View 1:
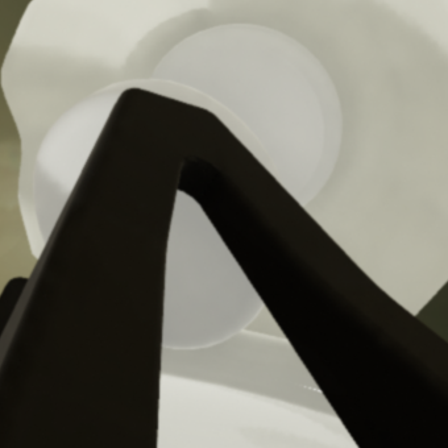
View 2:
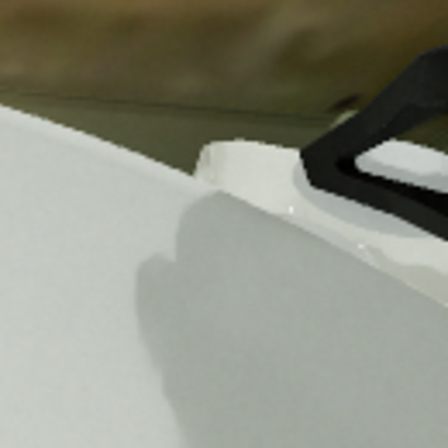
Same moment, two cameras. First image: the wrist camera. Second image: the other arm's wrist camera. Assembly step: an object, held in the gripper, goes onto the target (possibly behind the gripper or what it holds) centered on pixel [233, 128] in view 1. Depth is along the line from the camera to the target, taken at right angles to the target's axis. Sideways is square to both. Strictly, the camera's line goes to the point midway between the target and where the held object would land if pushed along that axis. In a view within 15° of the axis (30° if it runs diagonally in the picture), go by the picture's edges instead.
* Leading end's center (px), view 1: (171, 195)
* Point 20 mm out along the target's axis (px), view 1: (214, 150)
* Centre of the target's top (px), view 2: (319, 249)
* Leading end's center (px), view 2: (377, 198)
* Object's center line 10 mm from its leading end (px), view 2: (395, 179)
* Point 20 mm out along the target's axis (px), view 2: (370, 219)
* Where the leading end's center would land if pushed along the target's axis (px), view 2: (298, 246)
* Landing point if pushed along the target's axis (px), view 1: (209, 153)
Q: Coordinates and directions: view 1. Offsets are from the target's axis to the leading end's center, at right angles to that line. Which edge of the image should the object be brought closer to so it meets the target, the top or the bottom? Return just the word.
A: top
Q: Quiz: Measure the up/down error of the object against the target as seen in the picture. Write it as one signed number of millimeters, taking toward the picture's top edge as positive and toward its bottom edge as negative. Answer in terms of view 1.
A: -5.8 mm
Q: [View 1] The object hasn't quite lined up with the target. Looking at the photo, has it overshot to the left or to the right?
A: It has overshot to the left.
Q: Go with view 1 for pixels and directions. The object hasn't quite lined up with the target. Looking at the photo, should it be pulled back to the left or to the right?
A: It should be pulled back to the right.
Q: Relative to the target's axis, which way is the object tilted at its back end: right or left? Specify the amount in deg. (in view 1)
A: 12 degrees left
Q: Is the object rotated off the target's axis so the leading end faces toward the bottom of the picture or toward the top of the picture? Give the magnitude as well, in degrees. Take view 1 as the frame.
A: 10 degrees up
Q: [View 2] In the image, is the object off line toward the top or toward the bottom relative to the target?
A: Toward the top
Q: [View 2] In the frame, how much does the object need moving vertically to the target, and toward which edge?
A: 4.1 mm, toward the bottom edge
